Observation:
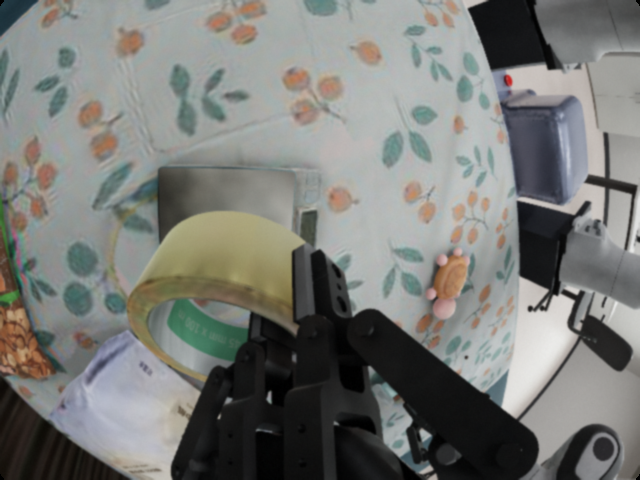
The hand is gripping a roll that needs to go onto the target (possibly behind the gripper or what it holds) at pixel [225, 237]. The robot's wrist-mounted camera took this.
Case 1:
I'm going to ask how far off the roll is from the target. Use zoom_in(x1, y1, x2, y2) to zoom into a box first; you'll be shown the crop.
zoom_in(40, 80, 420, 460)
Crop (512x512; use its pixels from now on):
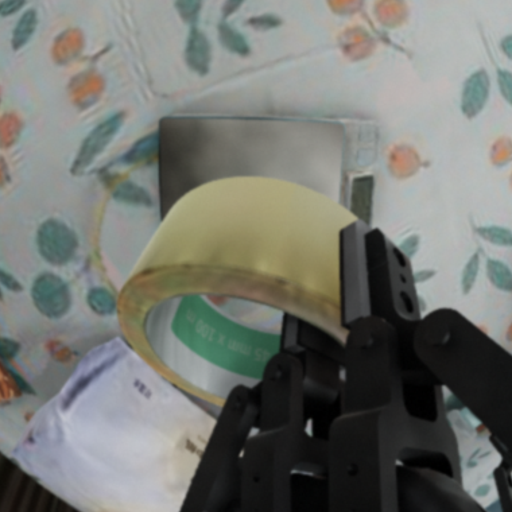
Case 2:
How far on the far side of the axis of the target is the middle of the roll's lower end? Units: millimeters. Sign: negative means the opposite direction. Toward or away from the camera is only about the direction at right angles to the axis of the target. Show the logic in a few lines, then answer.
Leading end at (270, 278), target at (250, 211)
Gap along the axis ≈ 46.7 mm
Pushed straight on, it lands at (263, 240)
Its miss has a component of 30.5 px further from the camera
Scale that way ≈ 1.8 px/mm
Offset = 30.5 / 1.8 = 16.9 mm
Final answer: 16.9
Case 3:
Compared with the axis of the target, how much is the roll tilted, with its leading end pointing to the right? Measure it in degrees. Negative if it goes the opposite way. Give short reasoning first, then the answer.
Leading end at (270, 278)
30 mm back along its center line: (254, 337)
If it were straight, that would be at (277, 315)
The difference has a component of 26.3 px to the left
At about 2.75 px/mm, that's 26.3 / 2.75 = 9.6 mm
Its back end leans asin(9.6 / 30) = 19° that way, so its leading end points to the right
Final answer: 19
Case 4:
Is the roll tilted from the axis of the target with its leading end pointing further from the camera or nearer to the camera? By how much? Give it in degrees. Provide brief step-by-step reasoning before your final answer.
Leading end at (270, 278)
30 mm back along its center line: (254, 337)
If it were straight, that would be at (277, 315)
The difference has a component of 23.7 px further from the camera
At about 2.32 px/mm, that's 23.7 / 2.32 = 10.2 mm
Its back end leans asin(10.2 / 30) = 20° that way, so its leading end points nearer to the camera
Final answer: nearer, 20°
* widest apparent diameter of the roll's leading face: 234 px
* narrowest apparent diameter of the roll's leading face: 160 px
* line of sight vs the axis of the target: 15°
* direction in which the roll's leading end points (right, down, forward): [-0.01, -0.60, 0.80]
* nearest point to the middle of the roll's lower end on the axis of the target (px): (252, 242)
